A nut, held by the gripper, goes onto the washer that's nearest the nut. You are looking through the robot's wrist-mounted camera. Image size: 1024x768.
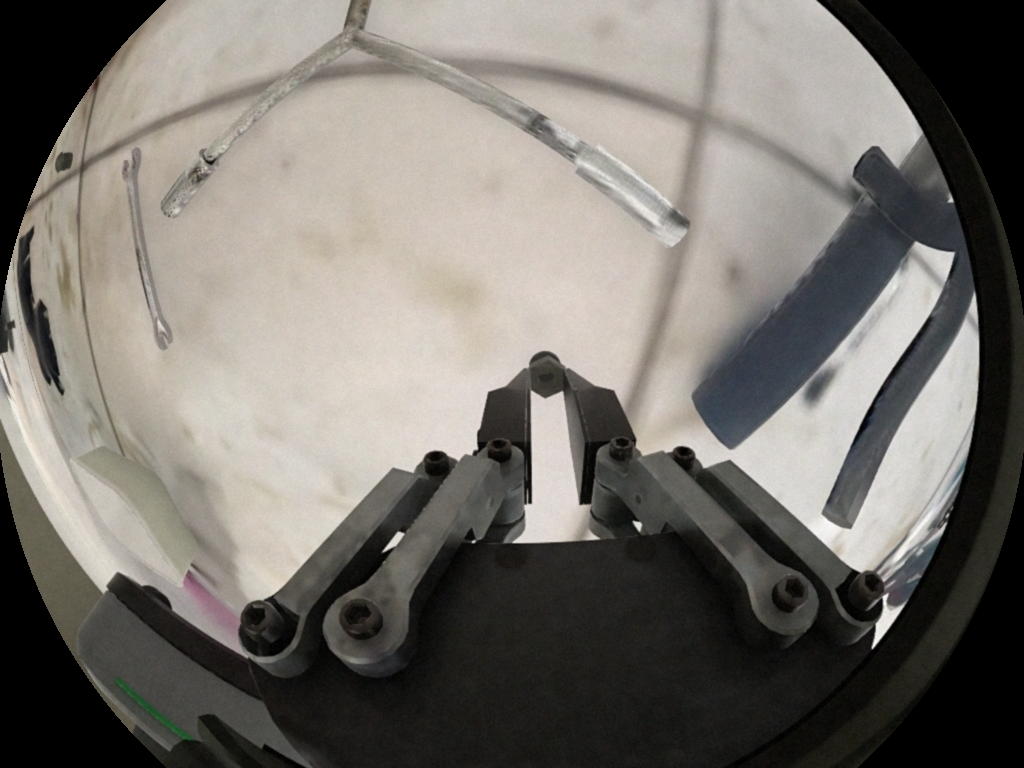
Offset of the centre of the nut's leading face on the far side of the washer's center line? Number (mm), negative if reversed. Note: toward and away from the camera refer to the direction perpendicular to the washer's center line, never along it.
+1.5

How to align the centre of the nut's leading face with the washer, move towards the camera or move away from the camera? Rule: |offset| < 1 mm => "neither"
Towards

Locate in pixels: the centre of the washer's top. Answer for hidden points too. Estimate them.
(545, 368)

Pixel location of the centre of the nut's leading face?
(546, 373)

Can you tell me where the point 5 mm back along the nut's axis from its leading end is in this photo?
(546, 379)

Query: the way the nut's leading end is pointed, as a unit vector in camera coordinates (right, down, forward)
[0.04, -0.43, 0.90]

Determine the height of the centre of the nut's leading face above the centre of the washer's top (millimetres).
1.8 mm

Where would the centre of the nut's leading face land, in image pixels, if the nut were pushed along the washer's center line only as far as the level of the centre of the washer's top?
(546, 372)
